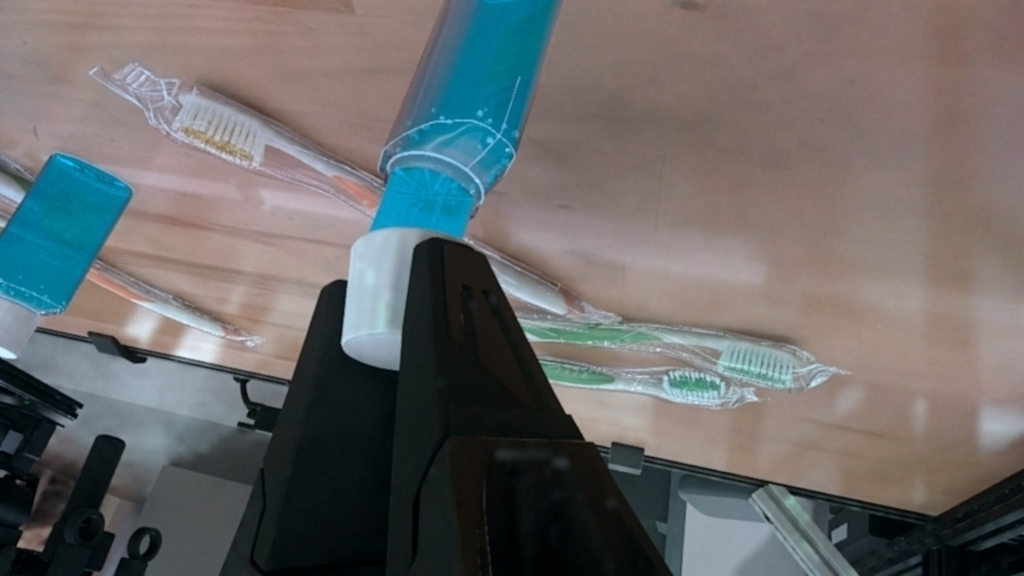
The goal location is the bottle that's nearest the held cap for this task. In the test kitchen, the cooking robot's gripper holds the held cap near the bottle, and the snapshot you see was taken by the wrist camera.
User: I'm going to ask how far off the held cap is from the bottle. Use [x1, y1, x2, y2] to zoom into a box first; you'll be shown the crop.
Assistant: [320, 110, 550, 340]
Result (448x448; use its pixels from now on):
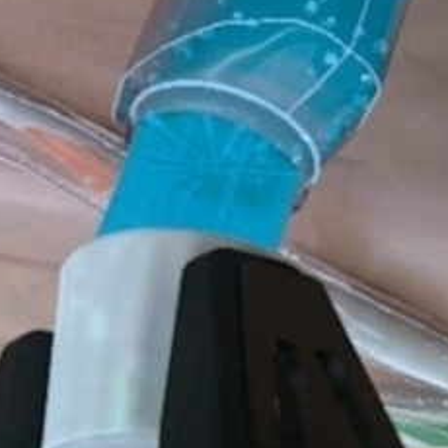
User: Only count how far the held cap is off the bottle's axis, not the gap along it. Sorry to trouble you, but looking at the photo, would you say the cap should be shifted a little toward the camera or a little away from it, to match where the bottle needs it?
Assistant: away
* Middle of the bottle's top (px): [177, 276]
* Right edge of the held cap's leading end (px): [311, 303]
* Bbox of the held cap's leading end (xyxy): [61, 227, 314, 335]
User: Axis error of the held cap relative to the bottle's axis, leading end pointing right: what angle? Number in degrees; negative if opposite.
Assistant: -12.3
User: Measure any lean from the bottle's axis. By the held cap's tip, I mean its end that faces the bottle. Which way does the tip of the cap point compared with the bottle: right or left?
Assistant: Left
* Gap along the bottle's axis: 5 mm
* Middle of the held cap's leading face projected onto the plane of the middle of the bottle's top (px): [205, 238]
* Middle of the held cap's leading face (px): [189, 285]
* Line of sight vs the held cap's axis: 65.5°
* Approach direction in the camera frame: [0.24, -0.86, 0.44]
